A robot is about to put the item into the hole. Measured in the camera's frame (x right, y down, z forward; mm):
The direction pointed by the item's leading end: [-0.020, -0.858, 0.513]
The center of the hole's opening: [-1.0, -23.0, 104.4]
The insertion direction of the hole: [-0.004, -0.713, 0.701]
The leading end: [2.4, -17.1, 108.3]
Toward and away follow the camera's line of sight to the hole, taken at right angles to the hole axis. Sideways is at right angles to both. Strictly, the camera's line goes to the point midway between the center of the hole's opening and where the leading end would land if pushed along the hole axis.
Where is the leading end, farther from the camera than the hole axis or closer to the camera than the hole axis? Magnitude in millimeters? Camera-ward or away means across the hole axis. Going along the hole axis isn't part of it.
farther, 7 mm
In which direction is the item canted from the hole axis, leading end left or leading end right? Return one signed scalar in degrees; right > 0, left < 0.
-1
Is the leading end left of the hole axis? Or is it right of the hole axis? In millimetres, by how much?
right, 3 mm
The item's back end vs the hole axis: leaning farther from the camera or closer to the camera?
farther
